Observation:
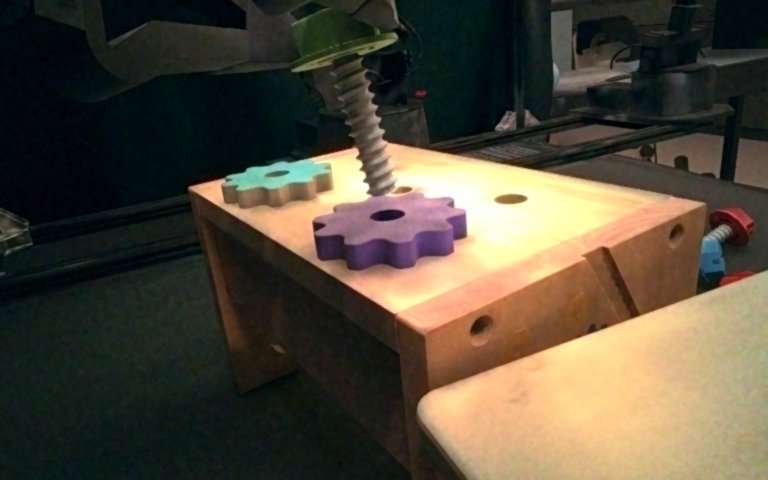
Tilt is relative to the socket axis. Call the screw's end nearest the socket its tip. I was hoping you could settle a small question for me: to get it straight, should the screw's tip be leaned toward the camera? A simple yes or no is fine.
No
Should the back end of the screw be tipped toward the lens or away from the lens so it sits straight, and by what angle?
Toward the lens, 7°
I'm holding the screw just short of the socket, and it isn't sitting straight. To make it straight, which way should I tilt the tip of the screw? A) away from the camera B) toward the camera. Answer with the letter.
A
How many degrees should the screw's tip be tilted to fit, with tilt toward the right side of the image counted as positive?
-10°
